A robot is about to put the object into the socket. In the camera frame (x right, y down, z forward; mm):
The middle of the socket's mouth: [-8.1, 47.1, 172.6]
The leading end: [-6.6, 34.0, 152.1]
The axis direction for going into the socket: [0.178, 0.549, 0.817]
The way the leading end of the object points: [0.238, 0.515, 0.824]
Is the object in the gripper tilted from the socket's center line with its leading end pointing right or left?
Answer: Right

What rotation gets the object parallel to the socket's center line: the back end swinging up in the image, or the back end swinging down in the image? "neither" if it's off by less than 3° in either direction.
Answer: neither

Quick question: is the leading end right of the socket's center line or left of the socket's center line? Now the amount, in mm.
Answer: Right, 5.8 mm

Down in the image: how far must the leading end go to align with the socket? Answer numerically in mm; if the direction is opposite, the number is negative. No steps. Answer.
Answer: -0.5
